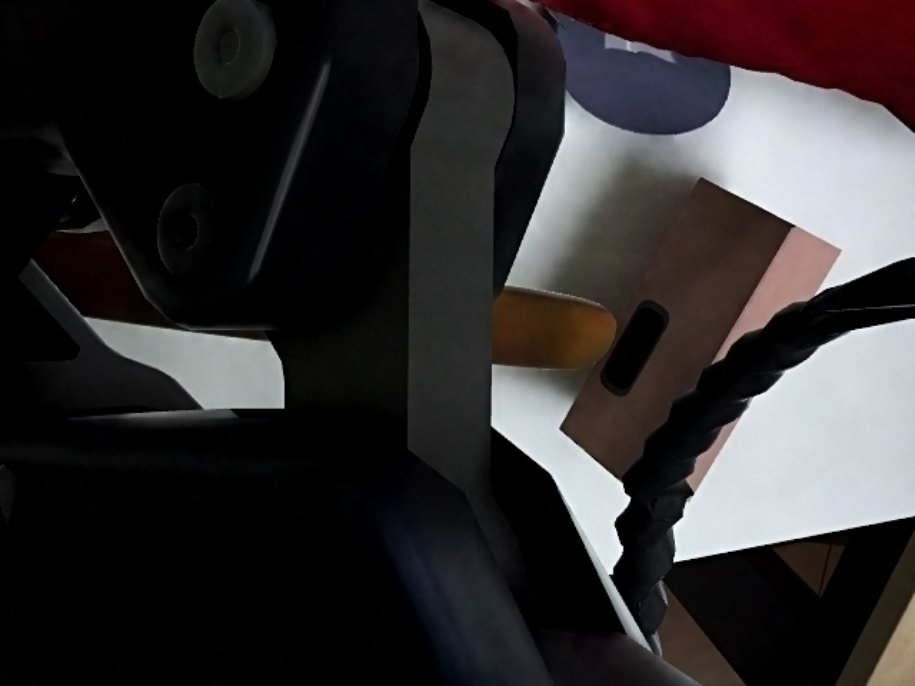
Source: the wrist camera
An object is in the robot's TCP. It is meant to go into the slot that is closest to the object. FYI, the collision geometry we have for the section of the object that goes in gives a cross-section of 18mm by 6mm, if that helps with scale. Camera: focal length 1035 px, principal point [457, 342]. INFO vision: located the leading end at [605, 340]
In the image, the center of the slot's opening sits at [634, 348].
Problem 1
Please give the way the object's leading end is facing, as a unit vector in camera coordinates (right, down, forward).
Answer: [0.71, 0.09, 0.69]
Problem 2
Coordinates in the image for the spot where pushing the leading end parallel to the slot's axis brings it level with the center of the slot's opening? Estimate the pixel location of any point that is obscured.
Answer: [633, 348]
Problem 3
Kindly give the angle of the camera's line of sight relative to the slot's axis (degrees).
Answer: 37
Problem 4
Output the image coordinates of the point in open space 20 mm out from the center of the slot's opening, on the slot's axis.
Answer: [583, 333]
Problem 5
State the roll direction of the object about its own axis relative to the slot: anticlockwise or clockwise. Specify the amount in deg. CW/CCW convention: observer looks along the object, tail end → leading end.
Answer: 5° clockwise
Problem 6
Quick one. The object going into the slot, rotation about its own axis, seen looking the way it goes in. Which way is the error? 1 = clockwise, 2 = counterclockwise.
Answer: 1
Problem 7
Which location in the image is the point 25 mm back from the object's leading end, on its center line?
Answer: [536, 329]
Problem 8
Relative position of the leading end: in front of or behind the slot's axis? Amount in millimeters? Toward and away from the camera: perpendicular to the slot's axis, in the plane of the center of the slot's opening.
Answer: 0.3 mm behind
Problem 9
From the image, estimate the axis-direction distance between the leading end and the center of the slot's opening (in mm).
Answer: 11.1
